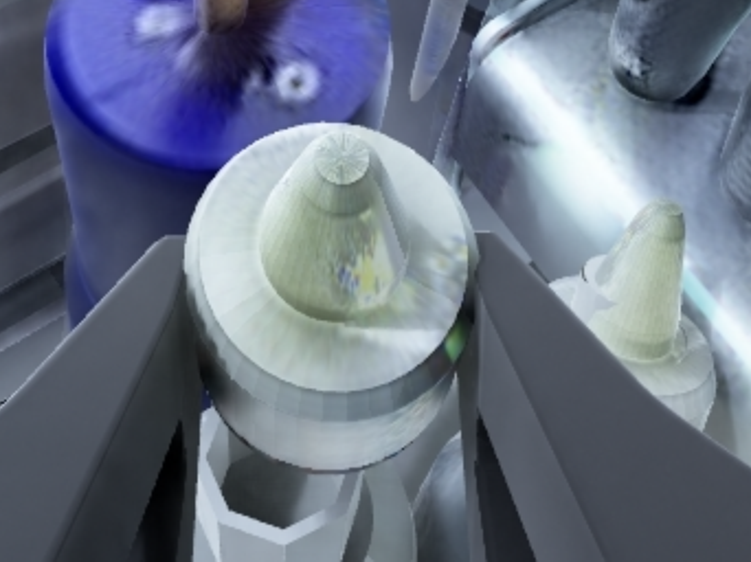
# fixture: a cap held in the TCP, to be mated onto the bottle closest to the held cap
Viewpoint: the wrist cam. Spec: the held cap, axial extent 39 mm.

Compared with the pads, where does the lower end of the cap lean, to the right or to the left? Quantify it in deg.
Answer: Left, 1°
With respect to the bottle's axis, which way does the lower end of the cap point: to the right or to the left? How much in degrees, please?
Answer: Right, 1°
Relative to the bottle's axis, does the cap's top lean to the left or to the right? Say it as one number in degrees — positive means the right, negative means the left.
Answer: -1
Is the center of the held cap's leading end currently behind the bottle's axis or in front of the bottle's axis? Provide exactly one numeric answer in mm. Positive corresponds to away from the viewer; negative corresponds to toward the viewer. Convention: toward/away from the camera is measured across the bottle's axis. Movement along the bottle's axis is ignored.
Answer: -0.8
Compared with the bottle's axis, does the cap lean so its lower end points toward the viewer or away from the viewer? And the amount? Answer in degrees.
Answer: Away, 7°
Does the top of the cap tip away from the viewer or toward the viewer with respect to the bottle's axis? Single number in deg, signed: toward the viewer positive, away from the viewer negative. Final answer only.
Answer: 7
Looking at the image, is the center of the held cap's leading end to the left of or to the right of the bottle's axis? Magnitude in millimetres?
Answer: Right, 3.7 mm
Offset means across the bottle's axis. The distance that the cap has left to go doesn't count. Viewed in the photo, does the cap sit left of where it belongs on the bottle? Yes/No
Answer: No
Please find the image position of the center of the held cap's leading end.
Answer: [324, 339]
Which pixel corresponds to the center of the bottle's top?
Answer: [279, 453]
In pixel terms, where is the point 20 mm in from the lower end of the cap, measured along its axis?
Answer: [326, 257]
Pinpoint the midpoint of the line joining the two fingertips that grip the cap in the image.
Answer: [330, 293]
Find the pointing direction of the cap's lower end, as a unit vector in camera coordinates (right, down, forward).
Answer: [-0.02, 0.55, 0.83]
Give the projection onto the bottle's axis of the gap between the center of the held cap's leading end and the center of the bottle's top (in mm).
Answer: 30.4 mm
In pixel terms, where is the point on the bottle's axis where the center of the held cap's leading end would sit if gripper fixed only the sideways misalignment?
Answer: [282, 328]
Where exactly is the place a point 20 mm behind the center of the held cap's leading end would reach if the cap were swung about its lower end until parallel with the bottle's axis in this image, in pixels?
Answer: [333, 228]
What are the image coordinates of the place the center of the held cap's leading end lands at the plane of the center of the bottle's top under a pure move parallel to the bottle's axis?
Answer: [314, 462]
